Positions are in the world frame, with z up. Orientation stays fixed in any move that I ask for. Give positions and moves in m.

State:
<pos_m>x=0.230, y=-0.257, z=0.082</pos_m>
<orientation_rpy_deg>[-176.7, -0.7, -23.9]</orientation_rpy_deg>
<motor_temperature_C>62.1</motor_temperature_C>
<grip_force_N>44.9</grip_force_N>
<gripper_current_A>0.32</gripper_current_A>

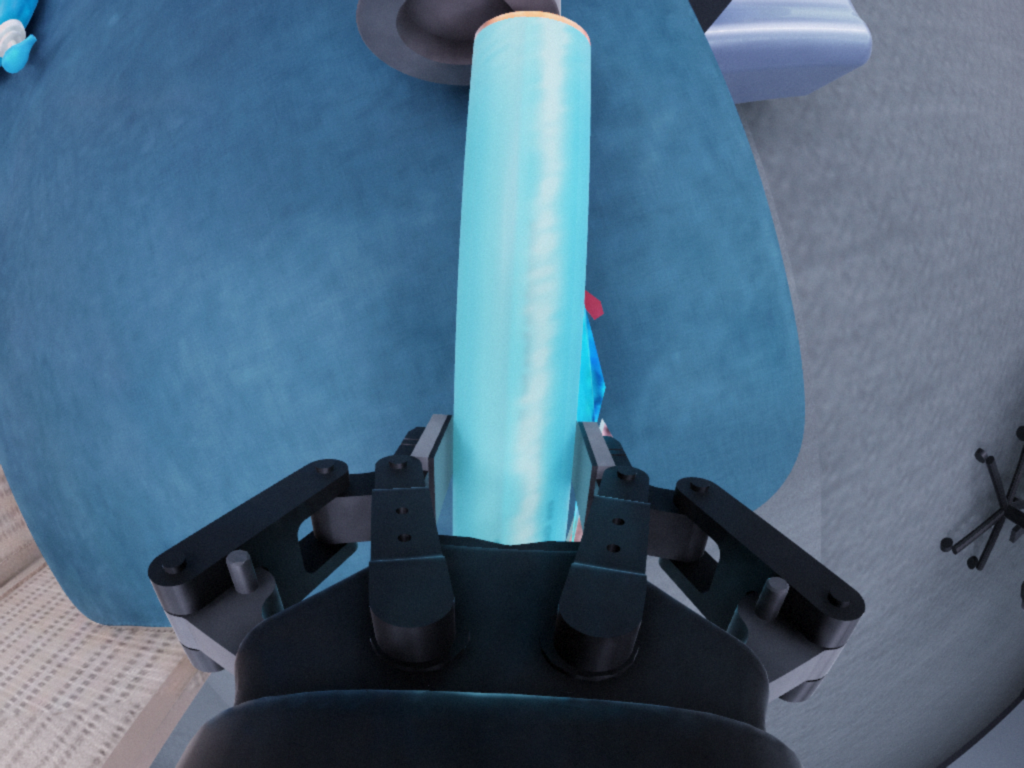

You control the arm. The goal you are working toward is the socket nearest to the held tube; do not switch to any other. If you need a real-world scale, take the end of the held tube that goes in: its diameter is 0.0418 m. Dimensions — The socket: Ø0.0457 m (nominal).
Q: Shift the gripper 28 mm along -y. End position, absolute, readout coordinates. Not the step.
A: x=0.230, y=-0.285, z=0.082
